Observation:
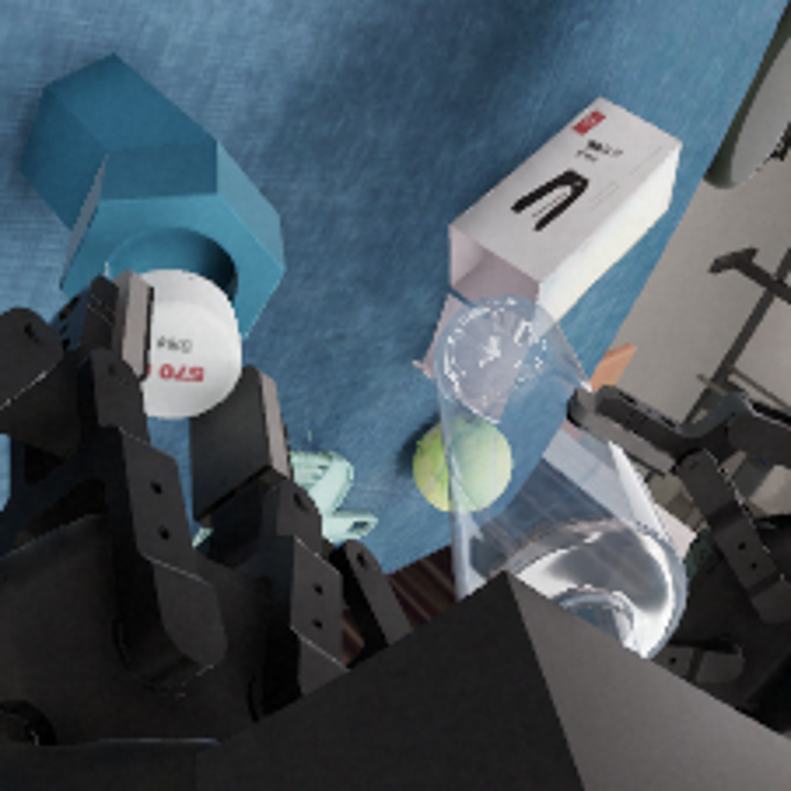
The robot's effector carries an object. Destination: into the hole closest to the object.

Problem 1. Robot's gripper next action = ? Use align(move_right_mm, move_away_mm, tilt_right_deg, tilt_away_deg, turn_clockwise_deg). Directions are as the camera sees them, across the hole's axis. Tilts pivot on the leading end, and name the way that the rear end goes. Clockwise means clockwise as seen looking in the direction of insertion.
align(-0.1, 1.9, -1, 8, 0)

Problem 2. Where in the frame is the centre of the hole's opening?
(171, 282)

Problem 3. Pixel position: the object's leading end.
(169, 327)

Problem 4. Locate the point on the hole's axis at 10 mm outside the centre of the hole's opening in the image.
(169, 305)

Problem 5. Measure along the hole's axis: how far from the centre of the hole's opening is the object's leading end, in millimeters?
20.9 mm

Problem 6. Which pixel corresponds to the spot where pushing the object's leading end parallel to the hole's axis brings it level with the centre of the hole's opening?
(171, 276)

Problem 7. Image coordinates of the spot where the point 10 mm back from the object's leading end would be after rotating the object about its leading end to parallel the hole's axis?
(167, 354)

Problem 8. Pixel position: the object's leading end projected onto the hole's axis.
(168, 333)
